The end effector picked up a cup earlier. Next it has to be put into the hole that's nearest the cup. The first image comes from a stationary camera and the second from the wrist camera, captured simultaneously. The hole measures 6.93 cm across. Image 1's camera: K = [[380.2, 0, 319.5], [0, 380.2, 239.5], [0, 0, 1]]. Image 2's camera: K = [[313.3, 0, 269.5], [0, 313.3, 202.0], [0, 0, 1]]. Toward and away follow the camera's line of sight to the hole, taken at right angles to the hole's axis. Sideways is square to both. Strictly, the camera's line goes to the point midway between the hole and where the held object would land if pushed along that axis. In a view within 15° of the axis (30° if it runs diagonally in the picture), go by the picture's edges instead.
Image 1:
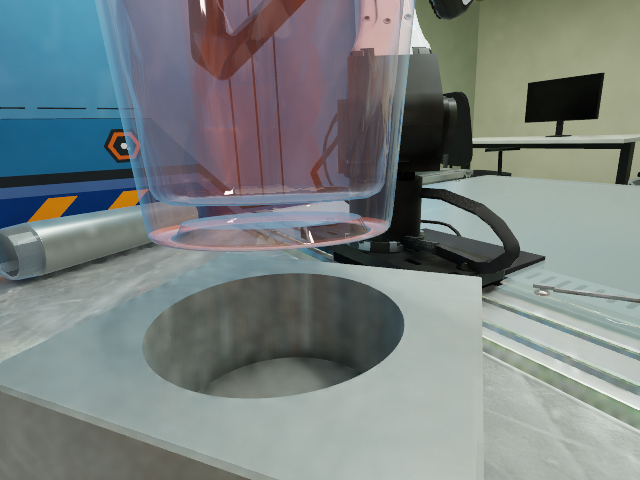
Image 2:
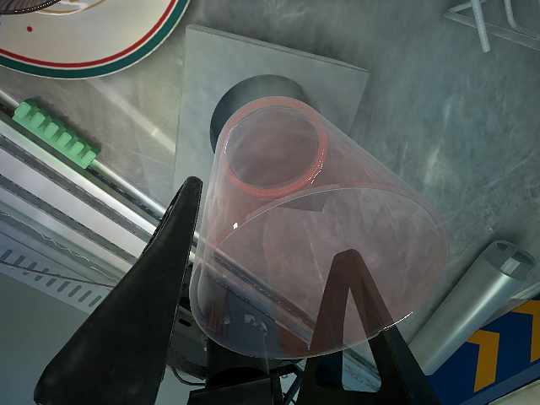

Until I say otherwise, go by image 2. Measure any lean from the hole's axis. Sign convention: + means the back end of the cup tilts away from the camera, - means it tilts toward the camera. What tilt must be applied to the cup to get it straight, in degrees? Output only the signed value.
-6

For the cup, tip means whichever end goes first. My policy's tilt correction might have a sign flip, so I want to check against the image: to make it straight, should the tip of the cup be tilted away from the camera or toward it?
The tip should be tilted away from the camera.

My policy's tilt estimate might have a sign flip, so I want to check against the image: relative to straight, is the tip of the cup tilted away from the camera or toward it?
The tip is tilted toward the camera.

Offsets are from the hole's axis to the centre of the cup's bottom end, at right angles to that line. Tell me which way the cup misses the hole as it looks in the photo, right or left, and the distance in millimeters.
Left, 1 millimeter

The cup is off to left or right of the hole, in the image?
Left

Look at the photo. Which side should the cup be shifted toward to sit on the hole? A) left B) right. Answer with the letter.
B
